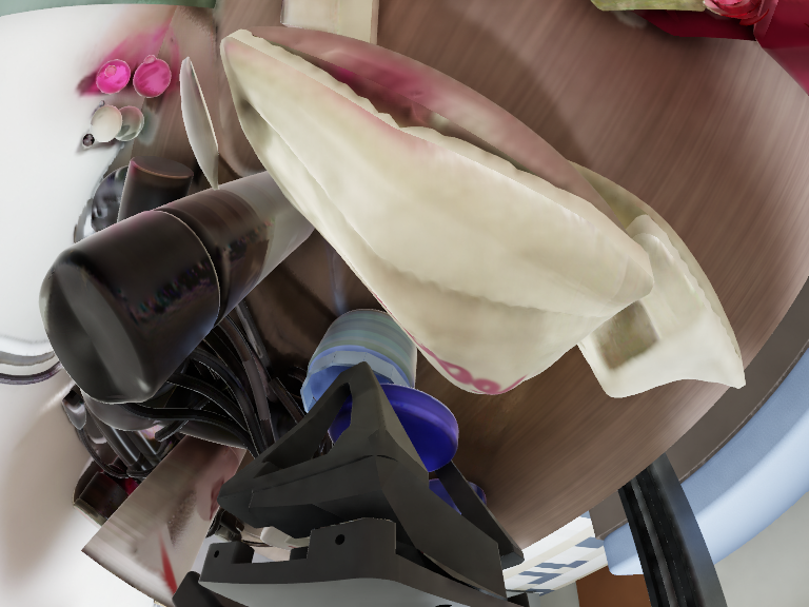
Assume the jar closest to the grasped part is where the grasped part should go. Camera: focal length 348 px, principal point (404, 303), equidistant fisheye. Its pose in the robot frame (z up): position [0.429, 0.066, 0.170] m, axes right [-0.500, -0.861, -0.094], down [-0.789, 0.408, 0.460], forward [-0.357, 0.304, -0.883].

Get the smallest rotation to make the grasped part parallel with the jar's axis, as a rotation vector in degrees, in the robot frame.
[6, 4, 0]
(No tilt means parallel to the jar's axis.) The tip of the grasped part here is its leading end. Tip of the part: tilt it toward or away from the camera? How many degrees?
Away, 6.7°
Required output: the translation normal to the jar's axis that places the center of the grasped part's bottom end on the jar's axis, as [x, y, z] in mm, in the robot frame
[12.9, 17.4, 0.0]
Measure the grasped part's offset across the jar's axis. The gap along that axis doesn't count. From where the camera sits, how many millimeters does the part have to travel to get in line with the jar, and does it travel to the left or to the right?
21.6 mm, to the left
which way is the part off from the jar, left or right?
right
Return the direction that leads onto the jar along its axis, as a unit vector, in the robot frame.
[0.00, 0.00, -1.00]
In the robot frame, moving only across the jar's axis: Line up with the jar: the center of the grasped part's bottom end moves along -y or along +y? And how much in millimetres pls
17.4 mm +y
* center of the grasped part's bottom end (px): (395, 423)
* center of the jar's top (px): (352, 406)
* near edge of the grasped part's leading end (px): (408, 383)
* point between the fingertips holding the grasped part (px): (392, 410)
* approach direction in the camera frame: [0.09, -0.46, 0.88]
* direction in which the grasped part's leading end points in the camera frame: [0.14, -0.55, 0.82]
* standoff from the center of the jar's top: 6.7 mm
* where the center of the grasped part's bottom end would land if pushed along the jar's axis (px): (397, 413)
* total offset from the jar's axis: 21.7 mm
